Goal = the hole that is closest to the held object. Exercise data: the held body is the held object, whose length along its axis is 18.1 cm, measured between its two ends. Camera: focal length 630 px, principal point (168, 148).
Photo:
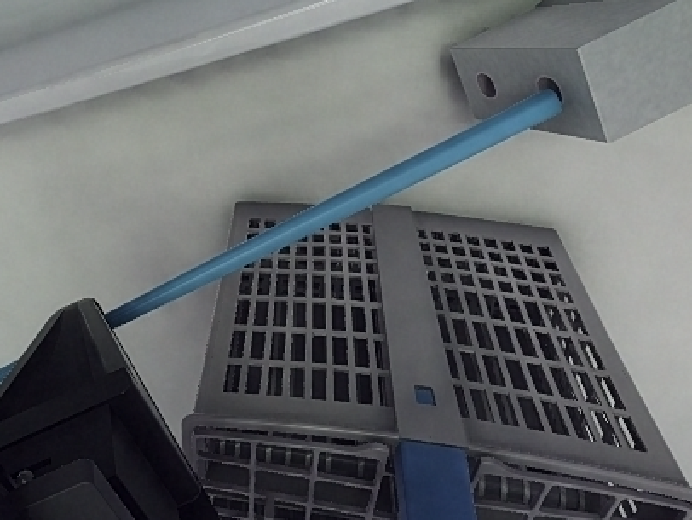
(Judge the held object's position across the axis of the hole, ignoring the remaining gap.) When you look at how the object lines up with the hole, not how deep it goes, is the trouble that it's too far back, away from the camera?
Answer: No

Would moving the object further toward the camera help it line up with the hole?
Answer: No

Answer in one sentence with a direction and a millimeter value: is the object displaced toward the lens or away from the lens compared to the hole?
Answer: It is displaced 2.8 mm toward the lens.

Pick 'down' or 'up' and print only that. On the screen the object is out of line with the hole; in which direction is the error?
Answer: down
